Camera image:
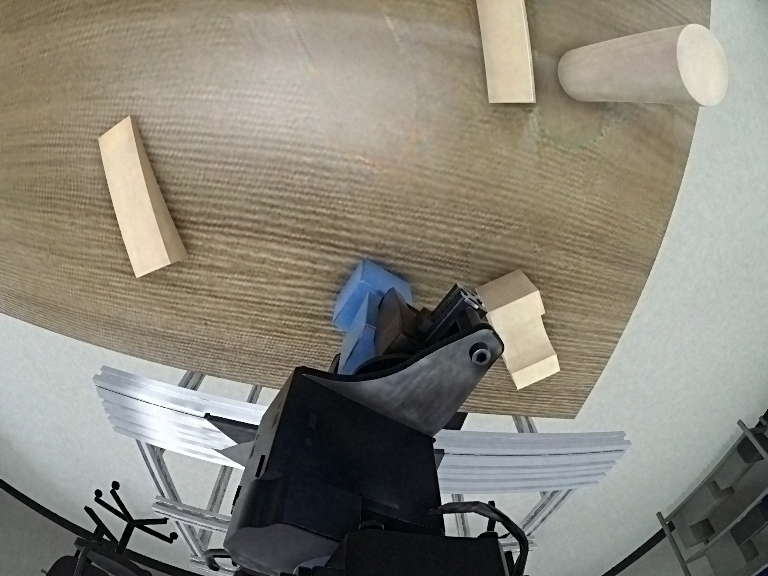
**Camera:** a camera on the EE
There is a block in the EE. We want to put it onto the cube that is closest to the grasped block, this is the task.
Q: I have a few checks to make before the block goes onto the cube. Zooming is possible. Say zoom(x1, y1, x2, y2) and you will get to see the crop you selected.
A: zoom(300, 240, 480, 420)
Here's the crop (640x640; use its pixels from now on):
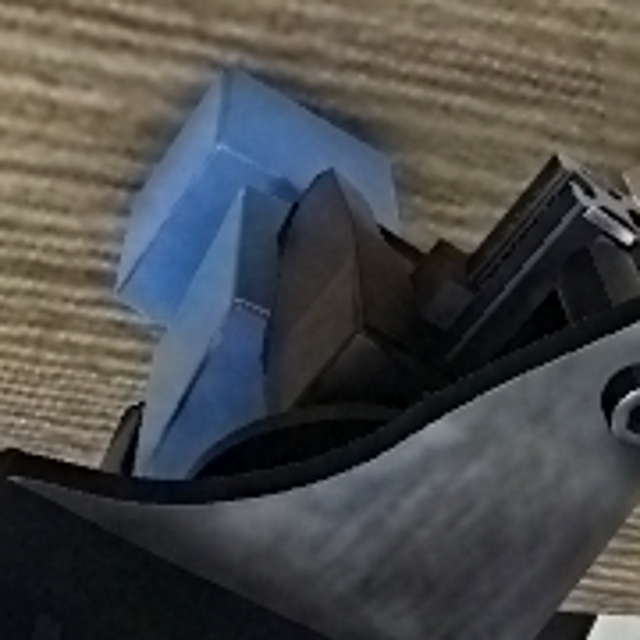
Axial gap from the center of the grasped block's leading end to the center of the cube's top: 10.7 mm
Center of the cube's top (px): (256, 274)
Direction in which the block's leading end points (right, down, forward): [0.00, -0.42, 0.91]
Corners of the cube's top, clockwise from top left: (217, 138), (407, 247), (292, 394), (109, 299)

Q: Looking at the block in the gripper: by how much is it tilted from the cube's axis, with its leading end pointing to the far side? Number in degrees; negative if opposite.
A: +1.5

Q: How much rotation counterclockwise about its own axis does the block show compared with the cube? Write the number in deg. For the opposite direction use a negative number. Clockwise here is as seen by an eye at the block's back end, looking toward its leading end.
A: +5.8

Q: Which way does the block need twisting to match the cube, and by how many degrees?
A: Clockwise, 5.8°
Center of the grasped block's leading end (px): (295, 317)
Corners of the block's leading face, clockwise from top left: (244, 180), (447, 272), (340, 438), (148, 359)

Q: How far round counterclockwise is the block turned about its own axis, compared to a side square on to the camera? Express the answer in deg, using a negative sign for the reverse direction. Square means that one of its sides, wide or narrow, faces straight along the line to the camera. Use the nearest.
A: -26.8

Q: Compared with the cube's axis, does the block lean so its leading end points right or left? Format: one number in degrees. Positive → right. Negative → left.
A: +0.5
